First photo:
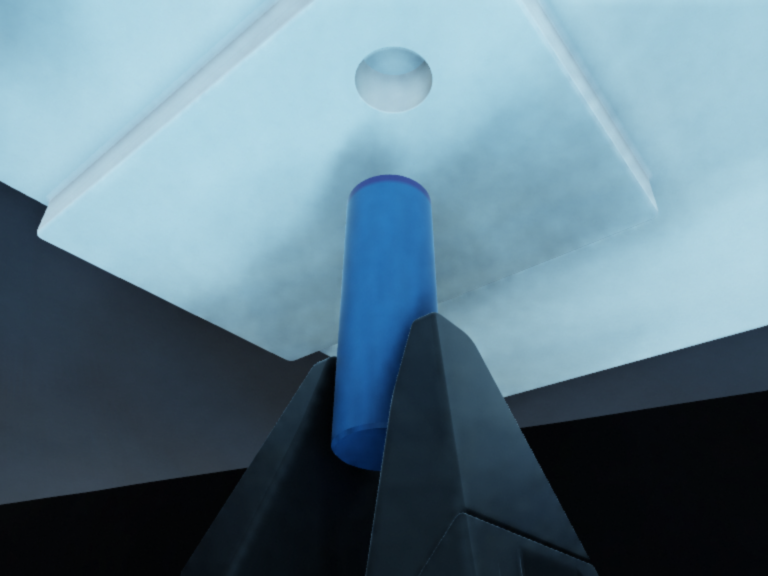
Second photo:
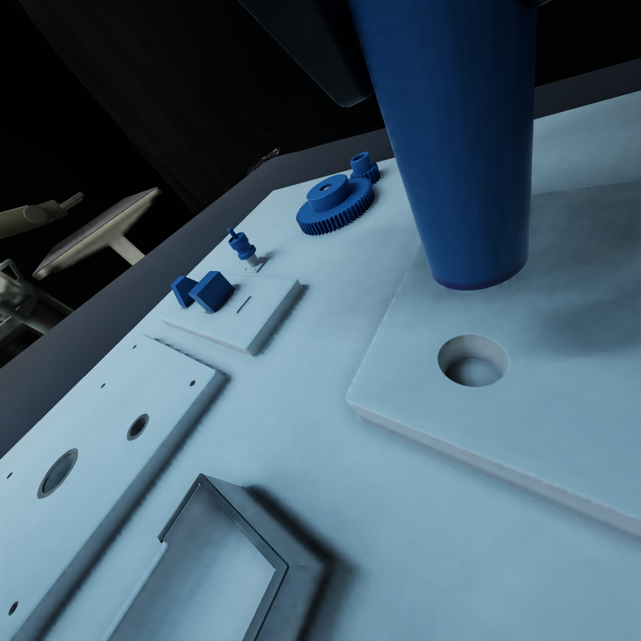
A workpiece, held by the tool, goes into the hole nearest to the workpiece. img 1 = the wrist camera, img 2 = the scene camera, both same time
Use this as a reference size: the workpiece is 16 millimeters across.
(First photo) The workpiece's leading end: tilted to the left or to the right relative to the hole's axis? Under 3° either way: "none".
none
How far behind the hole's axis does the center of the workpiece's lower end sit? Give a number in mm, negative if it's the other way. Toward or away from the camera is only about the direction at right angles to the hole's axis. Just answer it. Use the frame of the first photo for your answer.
2.0
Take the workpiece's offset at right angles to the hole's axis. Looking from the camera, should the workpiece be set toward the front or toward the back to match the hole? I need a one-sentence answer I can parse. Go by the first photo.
It should be set toward the front.
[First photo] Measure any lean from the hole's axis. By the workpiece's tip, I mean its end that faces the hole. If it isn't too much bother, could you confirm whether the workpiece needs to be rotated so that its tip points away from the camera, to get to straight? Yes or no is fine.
No
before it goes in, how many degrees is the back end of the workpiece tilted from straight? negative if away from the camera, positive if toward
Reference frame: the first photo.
+5°
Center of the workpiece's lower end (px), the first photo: (389, 205)
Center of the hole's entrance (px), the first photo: (393, 82)
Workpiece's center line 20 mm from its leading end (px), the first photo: (388, 287)
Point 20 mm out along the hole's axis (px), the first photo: (392, 145)
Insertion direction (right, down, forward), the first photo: [0.02, -0.83, 0.56]
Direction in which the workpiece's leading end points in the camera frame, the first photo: [0.01, -0.78, 0.62]
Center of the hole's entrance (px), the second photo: (470, 358)
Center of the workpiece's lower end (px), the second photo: (475, 260)
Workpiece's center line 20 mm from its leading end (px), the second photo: (459, 156)
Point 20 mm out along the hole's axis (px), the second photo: (467, 312)
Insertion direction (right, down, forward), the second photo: [0.42, 0.63, 0.65]
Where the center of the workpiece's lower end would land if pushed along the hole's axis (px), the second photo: (478, 356)
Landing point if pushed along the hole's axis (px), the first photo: (391, 89)
